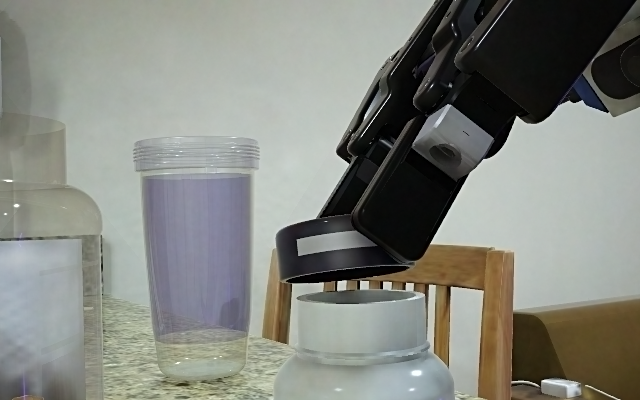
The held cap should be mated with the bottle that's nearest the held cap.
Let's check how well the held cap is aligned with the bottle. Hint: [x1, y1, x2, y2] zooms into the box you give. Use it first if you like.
[200, 90, 510, 400]
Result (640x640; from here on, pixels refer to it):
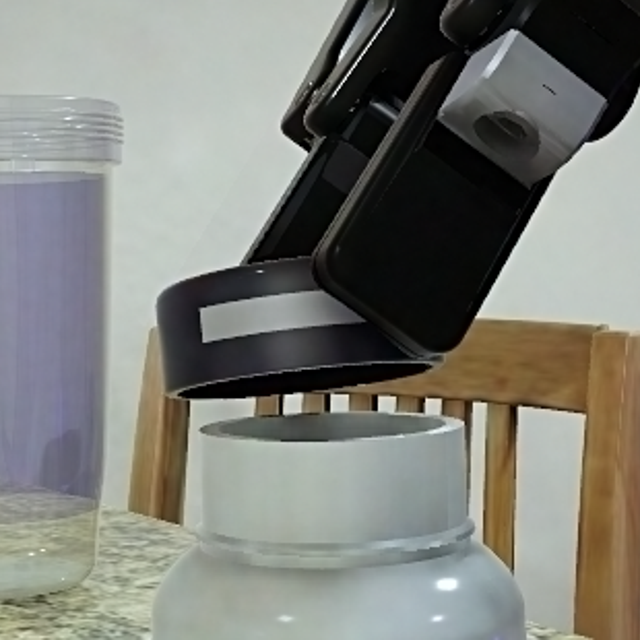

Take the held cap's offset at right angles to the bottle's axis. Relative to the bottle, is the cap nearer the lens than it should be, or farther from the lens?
Farther

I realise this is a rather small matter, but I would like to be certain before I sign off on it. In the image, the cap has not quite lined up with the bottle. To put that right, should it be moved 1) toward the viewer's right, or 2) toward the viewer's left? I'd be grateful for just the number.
1

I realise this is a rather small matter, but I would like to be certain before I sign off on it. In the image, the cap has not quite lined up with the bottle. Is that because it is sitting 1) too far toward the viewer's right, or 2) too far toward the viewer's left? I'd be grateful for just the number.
2

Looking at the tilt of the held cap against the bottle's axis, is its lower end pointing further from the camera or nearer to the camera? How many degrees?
10° nearer

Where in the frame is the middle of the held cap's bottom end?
[304, 381]

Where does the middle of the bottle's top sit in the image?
[331, 425]

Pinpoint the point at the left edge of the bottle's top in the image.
[197, 428]

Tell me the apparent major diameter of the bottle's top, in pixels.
266

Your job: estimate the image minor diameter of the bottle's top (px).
29

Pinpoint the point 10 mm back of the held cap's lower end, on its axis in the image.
[296, 311]

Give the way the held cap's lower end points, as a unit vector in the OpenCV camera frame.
[0.11, 0.98, -0.19]

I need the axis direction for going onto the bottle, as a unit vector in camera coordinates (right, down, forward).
[0.03, 1.00, -0.02]

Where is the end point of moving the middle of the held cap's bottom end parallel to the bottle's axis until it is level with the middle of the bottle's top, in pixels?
[306, 419]
